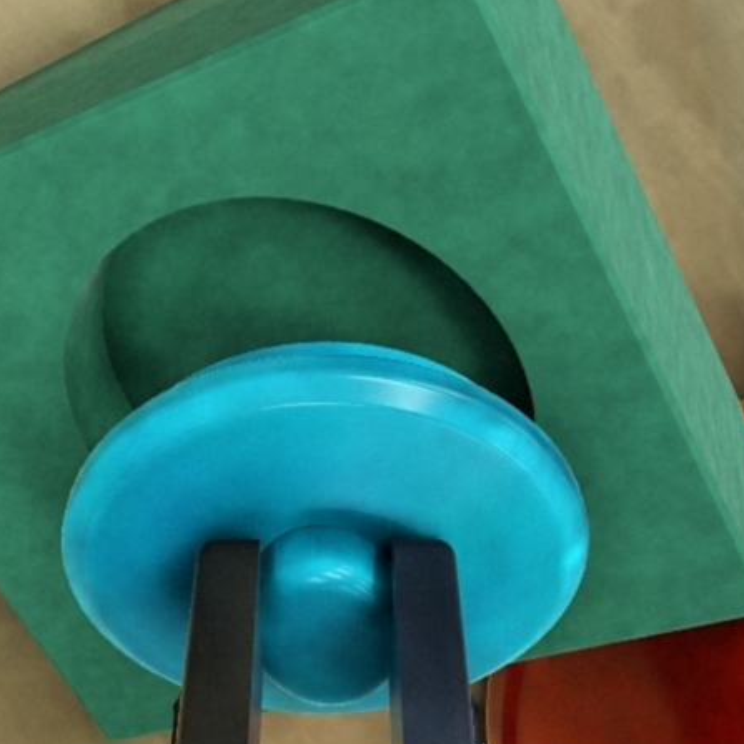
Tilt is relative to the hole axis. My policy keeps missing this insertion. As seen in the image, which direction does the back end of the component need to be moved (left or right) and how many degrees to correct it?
Left, 17 degrees

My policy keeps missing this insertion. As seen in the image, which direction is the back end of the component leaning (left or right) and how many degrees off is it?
Right, 17 degrees

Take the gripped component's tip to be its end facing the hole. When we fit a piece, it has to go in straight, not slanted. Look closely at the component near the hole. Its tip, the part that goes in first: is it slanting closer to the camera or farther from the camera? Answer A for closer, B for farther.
A

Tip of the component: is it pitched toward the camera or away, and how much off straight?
Toward, 3°

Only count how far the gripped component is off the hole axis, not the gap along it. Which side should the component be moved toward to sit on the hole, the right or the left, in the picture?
left

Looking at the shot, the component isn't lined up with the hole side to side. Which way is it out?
Right

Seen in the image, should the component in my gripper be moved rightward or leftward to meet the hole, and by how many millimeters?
Leftward, 7 mm

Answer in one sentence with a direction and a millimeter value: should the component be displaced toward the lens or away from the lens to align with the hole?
It should be displaced 3 mm away from the lens.

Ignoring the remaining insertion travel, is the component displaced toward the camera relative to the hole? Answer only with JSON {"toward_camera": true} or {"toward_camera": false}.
{"toward_camera": true}
